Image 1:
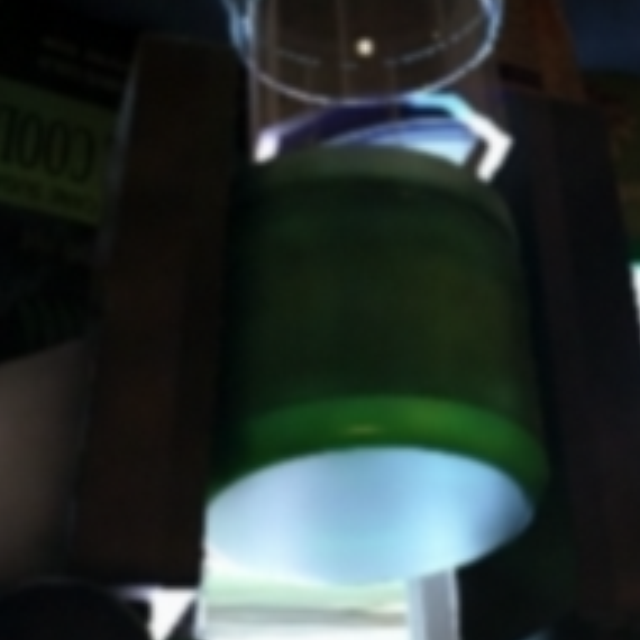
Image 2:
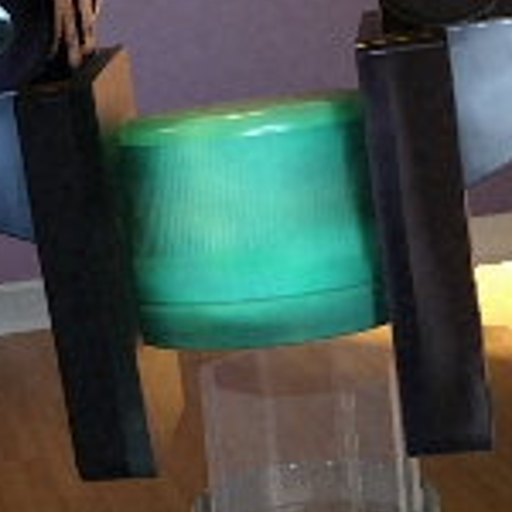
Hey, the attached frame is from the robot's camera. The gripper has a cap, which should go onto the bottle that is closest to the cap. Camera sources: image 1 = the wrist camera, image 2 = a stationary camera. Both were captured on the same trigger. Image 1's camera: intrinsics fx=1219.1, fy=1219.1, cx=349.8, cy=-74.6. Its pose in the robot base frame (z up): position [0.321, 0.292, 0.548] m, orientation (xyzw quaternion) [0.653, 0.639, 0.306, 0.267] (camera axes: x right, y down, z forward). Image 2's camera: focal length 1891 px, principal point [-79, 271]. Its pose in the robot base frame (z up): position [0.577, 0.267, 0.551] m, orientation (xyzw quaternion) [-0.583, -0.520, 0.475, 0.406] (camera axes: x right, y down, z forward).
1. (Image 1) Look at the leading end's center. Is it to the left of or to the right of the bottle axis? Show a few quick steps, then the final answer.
Leading end at [346, 244], bottle at [379, 163]
Gap along the axis ≈ 5.5 mm
Pushed straight on, it lands at [343, 181]
Its miss has a component of 37.2 px to the left
Scale that way ≈ 12.64 px/mm
Offset = 37.2 / 12.64 = 2.9 mm
So: left

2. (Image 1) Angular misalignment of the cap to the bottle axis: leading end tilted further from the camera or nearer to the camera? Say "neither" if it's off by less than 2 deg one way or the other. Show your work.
Leading end at [346, 244]
20 mm back along its center line: [363, 510]
If it were straight, that would be at [364, 522]
The difference has a component of 10.1 px nearer to the camera
At about 4.77 px/mm, that's 10.1 / 4.77 = 2.1 mm
Its rear end leans asin(2.1 / 20) = 6° that way, so its leading end points further from the camera
So: further

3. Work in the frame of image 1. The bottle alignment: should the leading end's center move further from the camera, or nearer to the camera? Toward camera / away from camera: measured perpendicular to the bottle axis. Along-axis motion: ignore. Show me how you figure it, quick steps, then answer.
Image 1: leading end at [346, 244], bottle at [379, 163]
Image 2: leading end at [272, 323], bottle at [302, 369]
Let g be the gap along the axis, d the offset away from image 1's camera, and s the offset to the right in image 1
s ≈ -2.9 mm
In image 1 it looks 5.9 mm out along the axis: 0.86 g + 0.51 d + 0.01 s = 5.9
In image 2 it looks 4.5 mm out along the axis: 0.96 g - 0.28 d + 0.07 s = 4.5
Solving: g = 5.6 mm, d = 2.3 mm
So: nearer
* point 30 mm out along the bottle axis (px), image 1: [414, 585]
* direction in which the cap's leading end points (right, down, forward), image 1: [-0.05, -0.66, 0.74]
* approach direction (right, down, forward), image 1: [-0.06, -0.74, 0.67]
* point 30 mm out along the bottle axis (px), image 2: [273, 57]
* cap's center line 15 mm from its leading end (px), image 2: [253, 164]
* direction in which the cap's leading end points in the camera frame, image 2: [0.14, 0.98, 0.12]
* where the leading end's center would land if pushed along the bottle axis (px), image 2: [277, 379]
